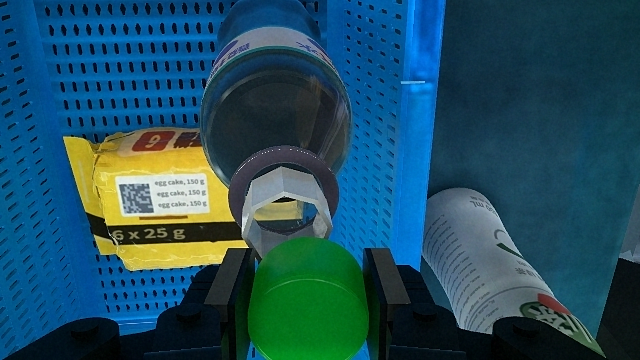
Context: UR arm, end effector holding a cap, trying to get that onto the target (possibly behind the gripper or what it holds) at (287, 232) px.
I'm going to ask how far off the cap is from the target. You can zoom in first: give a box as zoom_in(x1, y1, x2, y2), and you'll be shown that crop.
zoom_in(210, 80, 490, 360)
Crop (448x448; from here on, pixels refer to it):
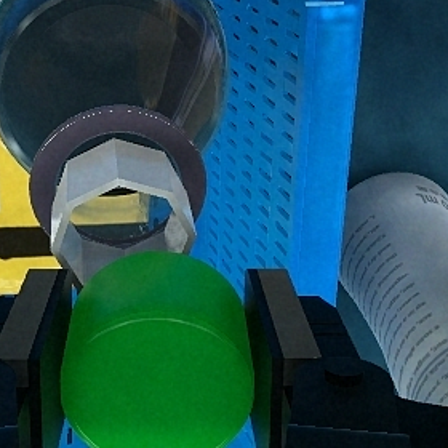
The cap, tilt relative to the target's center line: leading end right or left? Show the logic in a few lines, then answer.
Leading end at (158, 329)
10 mm back along its center line: (157, 362)
If it were straight, that would be at (163, 366)
The difference has a component of 5.2 px left
At about 6.12 px/mm, that's 5.2 / 6.12 = 0.8 mm
Its back end leans asin(0.8 / 10) = 5° that way, so its leading end points right
Answer: Right
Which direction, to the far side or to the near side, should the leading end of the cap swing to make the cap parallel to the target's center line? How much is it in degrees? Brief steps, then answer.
Leading end at (158, 329)
10 mm back along its center line: (157, 362)
If it were straight, that would be at (163, 366)
The difference has a component of 4.6 px to the near side
At about 4.85 px/mm, that's 4.6 / 4.85 = 0.9 mm
Its back end leans asin(0.9 / 10) = 5° that way, so its leading end points to the far side
Answer: Near side, 5°
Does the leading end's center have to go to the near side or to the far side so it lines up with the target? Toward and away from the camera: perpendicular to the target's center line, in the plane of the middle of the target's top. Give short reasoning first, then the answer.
Leading end at (158, 329), target at (124, 243)
Gap along the axis ≈ 6.8 mm
Pushed straight on, it lands at (155, 306)
Its miss has a component of 66.9 px to the far side
Scale that way ≈ 4.75 px/mm
Offset = 66.9 / 4.75 = 14.1 mm
Answer: Near side
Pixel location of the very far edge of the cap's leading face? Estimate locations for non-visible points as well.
(166, 403)
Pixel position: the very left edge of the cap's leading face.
(70, 337)
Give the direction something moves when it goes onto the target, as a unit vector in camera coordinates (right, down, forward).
[-0.10, -0.44, 0.89]
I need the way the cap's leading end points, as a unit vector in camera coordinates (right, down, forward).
[-0.01, -0.36, 0.93]
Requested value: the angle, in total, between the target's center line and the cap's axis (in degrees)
7°
